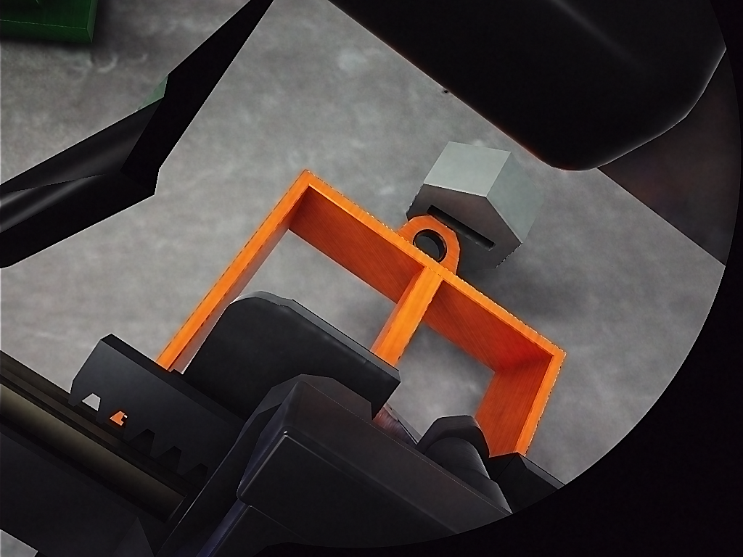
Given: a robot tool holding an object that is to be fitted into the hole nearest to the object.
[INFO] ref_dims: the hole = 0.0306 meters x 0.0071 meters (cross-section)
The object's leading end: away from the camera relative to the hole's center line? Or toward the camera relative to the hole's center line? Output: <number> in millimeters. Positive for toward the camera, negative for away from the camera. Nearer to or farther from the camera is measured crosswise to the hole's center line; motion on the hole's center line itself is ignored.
5

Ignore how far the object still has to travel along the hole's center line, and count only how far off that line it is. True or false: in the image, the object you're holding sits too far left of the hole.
True

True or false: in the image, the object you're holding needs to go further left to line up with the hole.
False

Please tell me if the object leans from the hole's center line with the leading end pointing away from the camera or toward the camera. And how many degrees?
0°

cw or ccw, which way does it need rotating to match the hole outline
ccw

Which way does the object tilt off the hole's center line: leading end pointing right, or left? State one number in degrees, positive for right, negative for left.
0
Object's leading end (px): [440, 226]
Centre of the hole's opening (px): [460, 228]
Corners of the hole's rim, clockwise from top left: [431, 204], [496, 244], [489, 251], [425, 212]
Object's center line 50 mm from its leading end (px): [379, 329]
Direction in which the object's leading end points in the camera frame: [0.48, -0.77, 0.42]
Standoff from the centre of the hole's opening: 7 mm
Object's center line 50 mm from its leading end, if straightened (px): [379, 329]
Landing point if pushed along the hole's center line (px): [447, 213]
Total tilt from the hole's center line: 0°
